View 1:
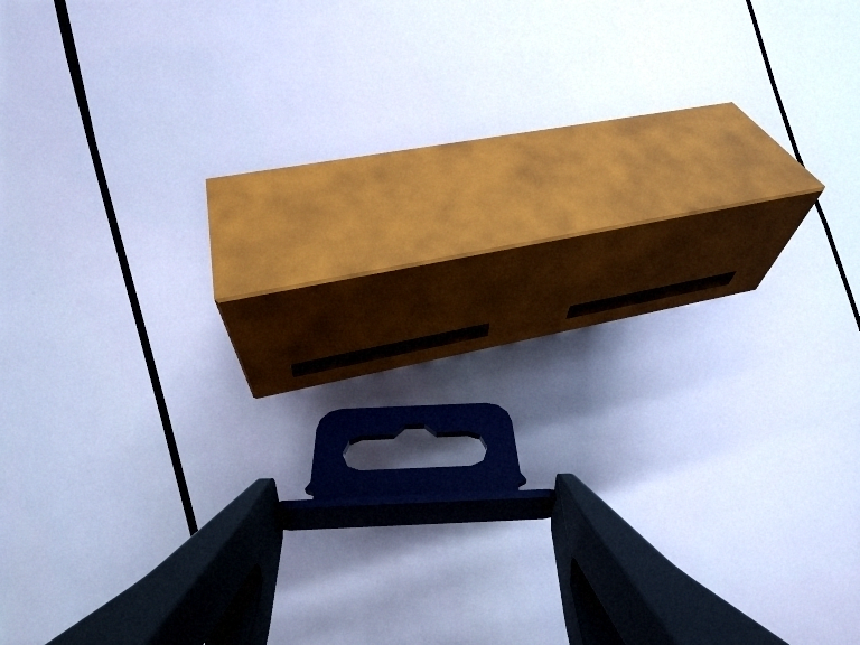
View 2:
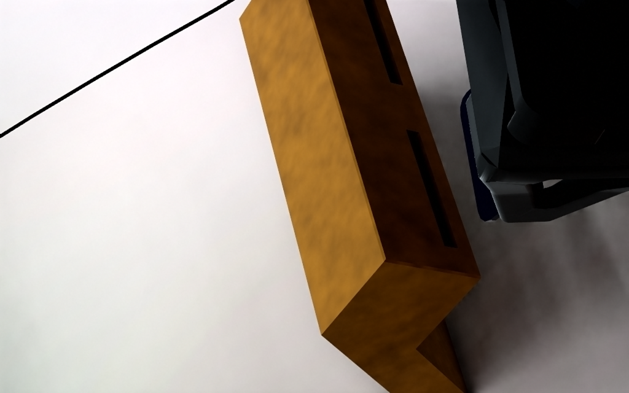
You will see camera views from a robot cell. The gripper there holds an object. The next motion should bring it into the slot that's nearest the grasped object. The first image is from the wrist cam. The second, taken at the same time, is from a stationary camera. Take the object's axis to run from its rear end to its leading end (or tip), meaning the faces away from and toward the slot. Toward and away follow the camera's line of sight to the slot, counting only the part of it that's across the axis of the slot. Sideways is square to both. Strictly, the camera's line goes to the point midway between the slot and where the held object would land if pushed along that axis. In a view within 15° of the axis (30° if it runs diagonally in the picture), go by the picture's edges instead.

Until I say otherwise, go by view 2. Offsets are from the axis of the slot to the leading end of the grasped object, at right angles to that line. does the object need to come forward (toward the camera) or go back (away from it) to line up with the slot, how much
forward, 6.5 mm

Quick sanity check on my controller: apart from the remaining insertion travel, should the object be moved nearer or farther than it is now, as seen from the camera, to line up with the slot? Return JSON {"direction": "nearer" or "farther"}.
{"direction": "nearer"}

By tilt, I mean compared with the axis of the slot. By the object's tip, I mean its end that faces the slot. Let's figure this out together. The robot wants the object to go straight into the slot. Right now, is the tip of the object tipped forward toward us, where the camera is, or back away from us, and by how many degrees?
Back away from us, 13 degrees.

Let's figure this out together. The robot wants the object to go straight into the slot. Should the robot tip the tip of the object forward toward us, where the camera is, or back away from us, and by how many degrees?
Forward toward us, 13 degrees.

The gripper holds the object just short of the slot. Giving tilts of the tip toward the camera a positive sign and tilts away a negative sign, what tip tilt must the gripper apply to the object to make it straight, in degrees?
+13°

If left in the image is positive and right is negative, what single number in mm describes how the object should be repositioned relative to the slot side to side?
+4.3 mm

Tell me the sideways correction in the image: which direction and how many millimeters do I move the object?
Left, 4.3 mm

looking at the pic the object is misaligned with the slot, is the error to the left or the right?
to the right
